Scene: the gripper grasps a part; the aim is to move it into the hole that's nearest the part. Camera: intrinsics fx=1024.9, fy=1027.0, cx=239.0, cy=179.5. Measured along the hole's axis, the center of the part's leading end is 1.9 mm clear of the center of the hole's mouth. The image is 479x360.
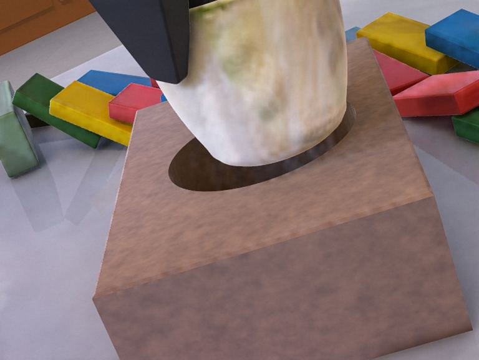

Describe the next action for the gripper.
Shift the part 6 mm left and 9 mm away from the camera. Then guide it straight in.
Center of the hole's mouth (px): (260, 140)
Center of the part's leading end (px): (281, 138)
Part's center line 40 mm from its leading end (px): (235, 9)
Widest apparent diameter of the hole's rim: 197 px
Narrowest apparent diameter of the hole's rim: 73 px
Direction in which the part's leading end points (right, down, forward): [0.33, 0.86, 0.38]
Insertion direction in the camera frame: [0.32, 0.86, 0.39]
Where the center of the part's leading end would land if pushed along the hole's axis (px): (283, 144)
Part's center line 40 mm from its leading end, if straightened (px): (236, 9)
